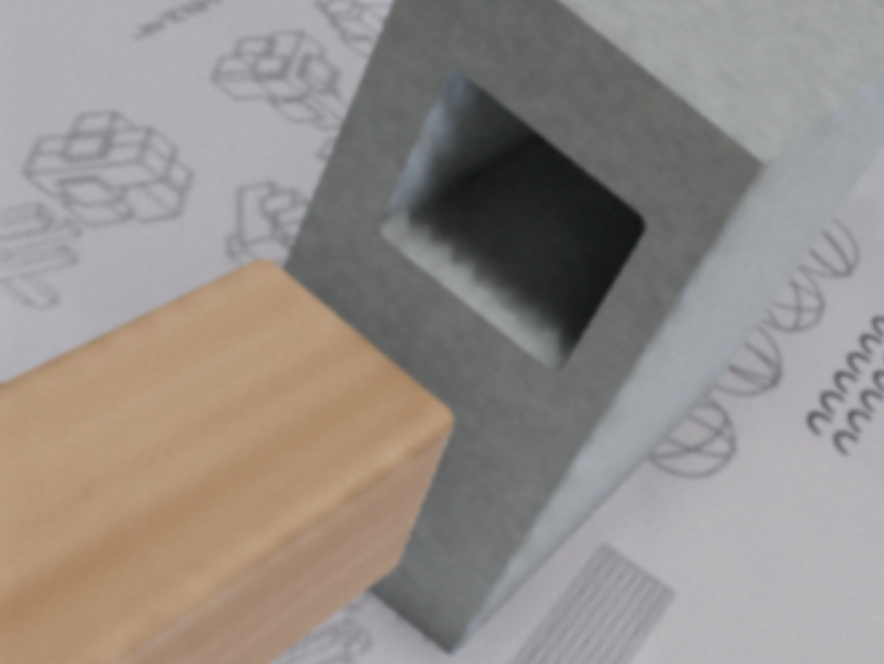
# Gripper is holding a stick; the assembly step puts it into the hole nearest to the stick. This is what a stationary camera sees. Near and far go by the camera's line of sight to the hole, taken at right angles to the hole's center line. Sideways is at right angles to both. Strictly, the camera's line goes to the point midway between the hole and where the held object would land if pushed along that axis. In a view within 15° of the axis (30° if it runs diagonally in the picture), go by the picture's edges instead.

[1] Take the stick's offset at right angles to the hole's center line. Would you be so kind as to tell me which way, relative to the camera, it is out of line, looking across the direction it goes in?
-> Away from the camera
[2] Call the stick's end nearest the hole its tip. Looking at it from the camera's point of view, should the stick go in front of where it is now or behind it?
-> front
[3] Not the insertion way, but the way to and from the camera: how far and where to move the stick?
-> 3.0 mm closer to the camera
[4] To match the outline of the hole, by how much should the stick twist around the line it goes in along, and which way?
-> Clockwise, 4°.
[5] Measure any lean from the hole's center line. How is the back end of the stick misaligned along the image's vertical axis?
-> Tilted up
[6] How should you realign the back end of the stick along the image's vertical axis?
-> Tilt it down
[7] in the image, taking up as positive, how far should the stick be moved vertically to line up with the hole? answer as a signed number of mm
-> +4.2 mm
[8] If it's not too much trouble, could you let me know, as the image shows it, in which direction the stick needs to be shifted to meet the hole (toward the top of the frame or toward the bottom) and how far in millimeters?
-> Toward the top of the frame, 4.2 mm
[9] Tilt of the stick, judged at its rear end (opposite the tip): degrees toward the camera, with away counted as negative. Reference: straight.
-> -4°
